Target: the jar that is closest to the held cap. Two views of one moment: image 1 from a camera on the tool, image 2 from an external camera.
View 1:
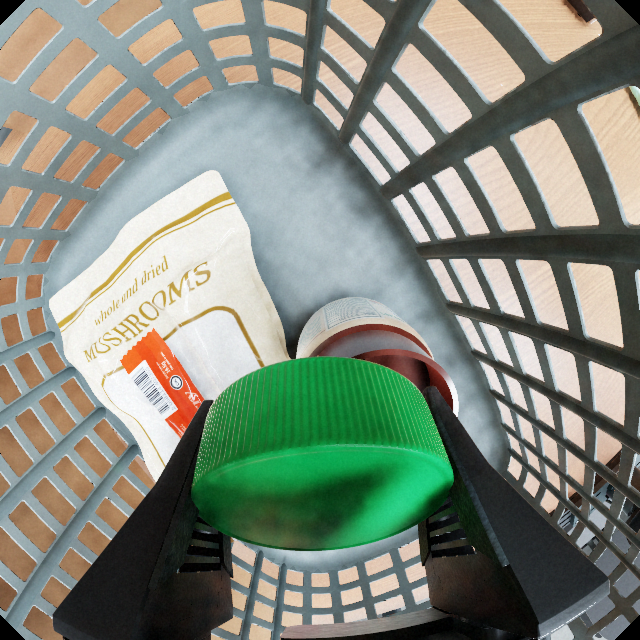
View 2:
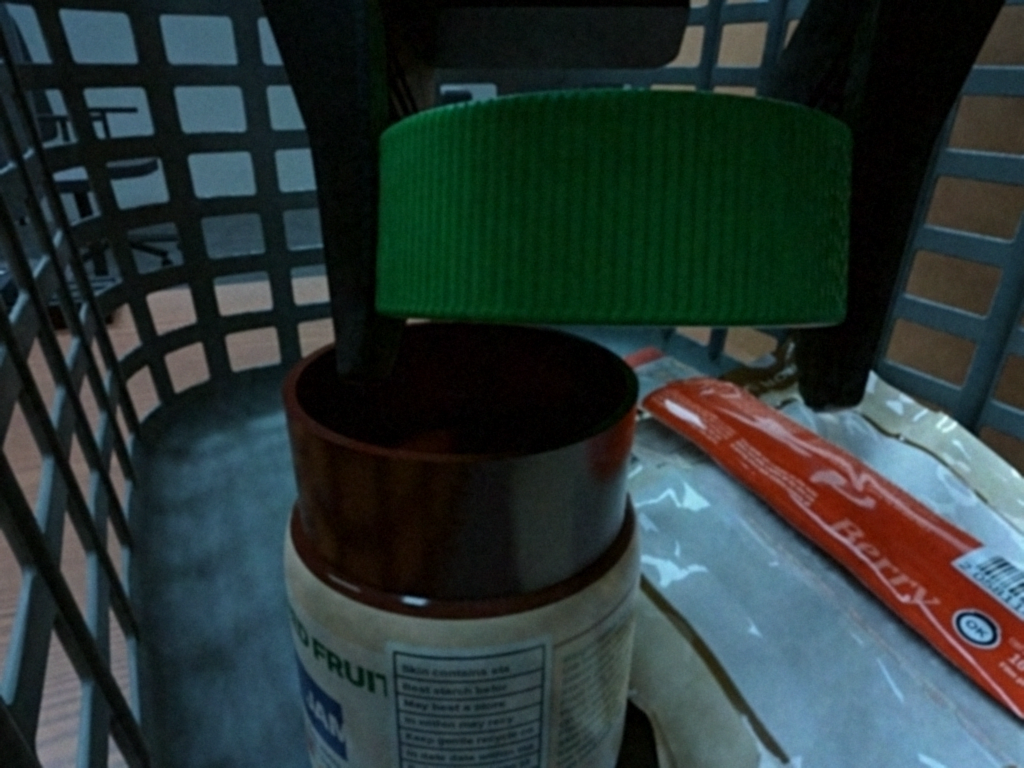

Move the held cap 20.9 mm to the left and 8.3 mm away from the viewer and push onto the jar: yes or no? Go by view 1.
No. That move goes the wrong way. Tilt the held cap's rear end 17 degrees toward the viewer, pivoting on its leading end. Shift the held cap 20.9 mm to the right and 8.3 mm away from the viewer. Then guide it straight on.
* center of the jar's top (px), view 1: (381, 427)
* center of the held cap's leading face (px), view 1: (318, 444)
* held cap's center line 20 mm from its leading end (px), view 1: (323, 503)
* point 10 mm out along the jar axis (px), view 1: (388, 444)
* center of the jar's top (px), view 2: (463, 372)
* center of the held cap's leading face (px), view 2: (600, 316)
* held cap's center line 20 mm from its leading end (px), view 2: (604, 181)
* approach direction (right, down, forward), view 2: [-0.01, 0.91, 0.41]
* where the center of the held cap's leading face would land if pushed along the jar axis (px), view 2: (596, 389)
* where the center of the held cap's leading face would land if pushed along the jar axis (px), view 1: (317, 422)
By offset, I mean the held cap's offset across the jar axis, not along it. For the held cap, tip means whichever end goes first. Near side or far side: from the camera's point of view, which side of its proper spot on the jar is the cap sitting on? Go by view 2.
Near side
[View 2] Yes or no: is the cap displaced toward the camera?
Yes
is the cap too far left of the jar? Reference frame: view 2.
no
